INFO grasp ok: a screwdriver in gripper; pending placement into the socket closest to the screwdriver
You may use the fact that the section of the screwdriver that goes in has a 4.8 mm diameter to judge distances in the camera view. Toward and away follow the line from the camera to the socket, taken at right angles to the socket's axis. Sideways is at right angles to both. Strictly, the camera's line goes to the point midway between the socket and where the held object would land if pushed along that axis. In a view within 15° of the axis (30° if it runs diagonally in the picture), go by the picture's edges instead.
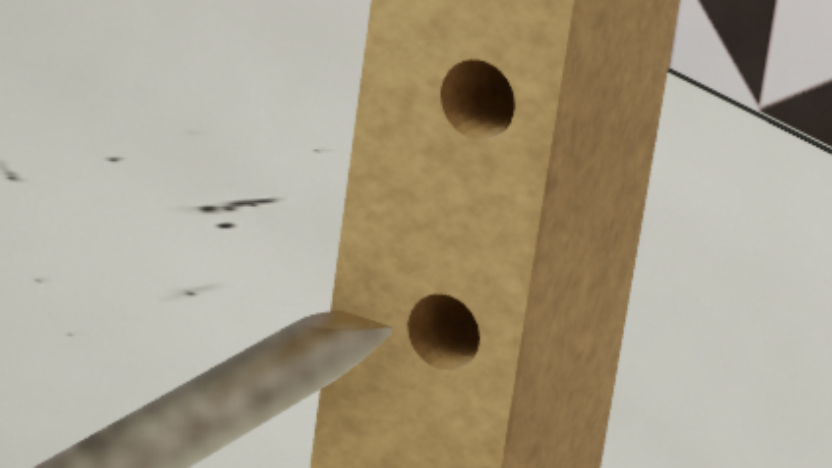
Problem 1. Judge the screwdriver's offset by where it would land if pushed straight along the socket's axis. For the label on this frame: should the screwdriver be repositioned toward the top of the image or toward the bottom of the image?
Bottom
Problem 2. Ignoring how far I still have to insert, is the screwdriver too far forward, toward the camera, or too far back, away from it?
It's too far forward.
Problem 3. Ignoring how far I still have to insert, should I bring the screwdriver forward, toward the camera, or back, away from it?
I should bring it back.
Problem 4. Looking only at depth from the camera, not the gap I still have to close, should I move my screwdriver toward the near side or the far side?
Toward the far side.
